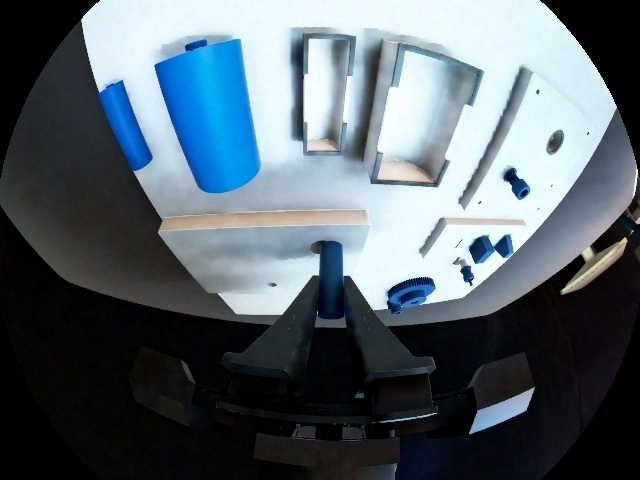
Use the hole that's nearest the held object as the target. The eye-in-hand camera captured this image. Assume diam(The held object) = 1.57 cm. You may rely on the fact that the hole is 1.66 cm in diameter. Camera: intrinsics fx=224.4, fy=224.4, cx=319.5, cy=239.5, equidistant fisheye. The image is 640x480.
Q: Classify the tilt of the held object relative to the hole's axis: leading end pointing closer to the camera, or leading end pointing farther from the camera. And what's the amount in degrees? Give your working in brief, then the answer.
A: If it were straight, the held object would be seen about 56° from end-on
It's seen about 58° from end-on
Its back end leans 58 - 56 = 2° farther from the camera, so its leading end points closer to the camera
Final answer: 2 deg closer
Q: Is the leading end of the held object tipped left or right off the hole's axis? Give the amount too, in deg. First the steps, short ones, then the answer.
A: Leading end at (331, 246)
30 mm back along its center line: (331, 287)
If it were straight, that would be at (335, 286)
The difference has a component of 4.1 px left
At about 1.61 px/mm, that's 4.1 / 1.61 = 2.5 mm
Its back end leans asin(2.5 / 30) = 5° that way, so its leading end points right
Final answer: 5 deg right
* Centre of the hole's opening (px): (321, 247)
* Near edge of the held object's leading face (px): (330, 240)
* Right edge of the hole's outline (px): (334, 246)
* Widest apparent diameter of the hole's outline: 24 px
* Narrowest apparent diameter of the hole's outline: 14 px
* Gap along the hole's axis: 1.1 mm
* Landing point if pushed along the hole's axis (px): (331, 245)
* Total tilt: 5 deg
